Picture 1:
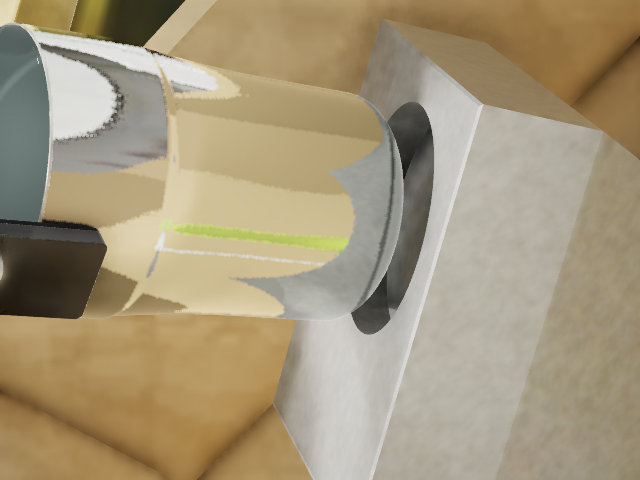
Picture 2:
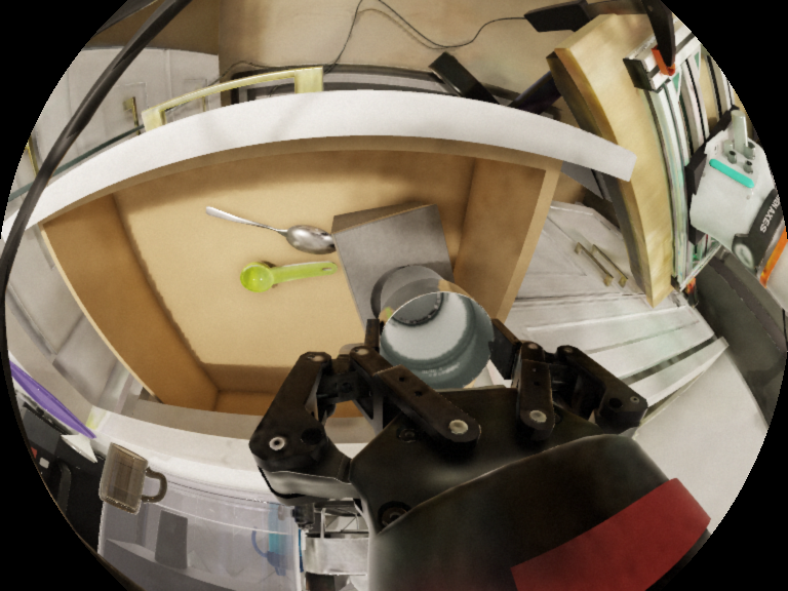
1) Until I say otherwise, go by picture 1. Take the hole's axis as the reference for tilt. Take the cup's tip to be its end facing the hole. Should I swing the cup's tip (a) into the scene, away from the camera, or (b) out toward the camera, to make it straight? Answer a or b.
b
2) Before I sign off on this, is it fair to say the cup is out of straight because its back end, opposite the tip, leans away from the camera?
No
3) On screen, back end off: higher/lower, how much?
Lower, 4°
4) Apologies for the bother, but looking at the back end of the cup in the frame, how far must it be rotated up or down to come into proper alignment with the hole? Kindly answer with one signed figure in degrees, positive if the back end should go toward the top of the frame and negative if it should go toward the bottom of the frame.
+4°
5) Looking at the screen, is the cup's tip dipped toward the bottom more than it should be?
No
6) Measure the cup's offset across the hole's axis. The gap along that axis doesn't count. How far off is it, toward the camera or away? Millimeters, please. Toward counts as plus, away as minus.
-8.0 mm
